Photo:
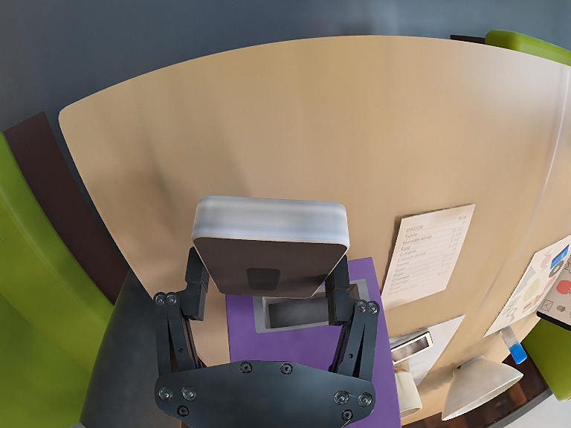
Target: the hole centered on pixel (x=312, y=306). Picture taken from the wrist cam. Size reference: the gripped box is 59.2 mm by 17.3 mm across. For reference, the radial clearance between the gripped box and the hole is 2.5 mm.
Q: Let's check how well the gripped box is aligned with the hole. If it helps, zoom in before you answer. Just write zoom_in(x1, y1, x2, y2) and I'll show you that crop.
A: zoom_in(160, 70, 490, 400)
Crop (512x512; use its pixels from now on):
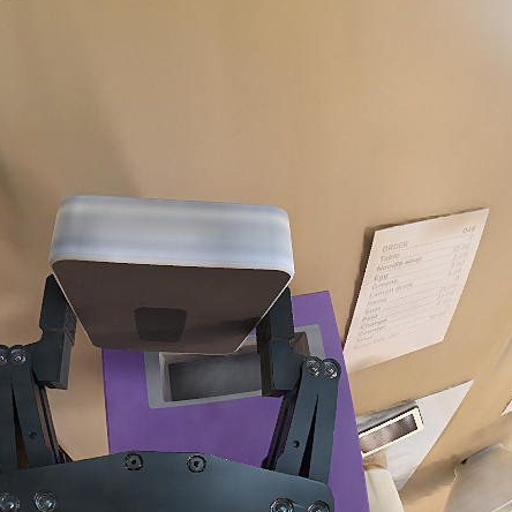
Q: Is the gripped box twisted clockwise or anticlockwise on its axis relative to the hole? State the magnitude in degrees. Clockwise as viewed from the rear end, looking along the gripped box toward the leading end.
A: clockwise, 7°
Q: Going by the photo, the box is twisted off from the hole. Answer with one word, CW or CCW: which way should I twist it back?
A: CCW
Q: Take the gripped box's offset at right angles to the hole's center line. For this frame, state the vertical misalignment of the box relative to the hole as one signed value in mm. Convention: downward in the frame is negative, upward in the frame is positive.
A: +14.4 mm
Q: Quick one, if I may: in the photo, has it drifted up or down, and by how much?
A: Up, 14.4 mm
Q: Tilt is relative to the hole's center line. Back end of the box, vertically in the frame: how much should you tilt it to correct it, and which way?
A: 3°, down
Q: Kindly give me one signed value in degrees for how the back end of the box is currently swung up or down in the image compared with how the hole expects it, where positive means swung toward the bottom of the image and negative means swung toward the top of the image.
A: -3°
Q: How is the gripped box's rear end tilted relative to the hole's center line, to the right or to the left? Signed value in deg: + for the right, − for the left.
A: 8
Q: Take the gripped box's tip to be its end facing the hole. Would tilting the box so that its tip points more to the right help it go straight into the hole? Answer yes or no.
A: yes
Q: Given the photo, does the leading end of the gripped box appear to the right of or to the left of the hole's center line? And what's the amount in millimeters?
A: left, 29.9 mm
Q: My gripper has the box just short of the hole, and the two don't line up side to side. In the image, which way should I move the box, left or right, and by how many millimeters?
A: Right, 29.9 mm
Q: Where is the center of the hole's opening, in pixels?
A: x=236, y=367
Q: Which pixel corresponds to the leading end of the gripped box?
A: x=164, y=332
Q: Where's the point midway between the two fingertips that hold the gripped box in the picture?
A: x=167, y=300
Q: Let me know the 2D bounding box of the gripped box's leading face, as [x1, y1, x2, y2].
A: [98, 309, 229, 354]
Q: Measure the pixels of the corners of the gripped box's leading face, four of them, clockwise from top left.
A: x=102, y=309, x=228, y=315, x=229, y=354, x=98, y=348
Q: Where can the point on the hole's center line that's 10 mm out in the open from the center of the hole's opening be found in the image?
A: x=237, y=364
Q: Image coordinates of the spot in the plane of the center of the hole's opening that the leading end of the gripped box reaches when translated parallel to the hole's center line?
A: x=166, y=335
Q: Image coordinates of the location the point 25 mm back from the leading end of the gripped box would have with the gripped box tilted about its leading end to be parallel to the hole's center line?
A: x=156, y=317
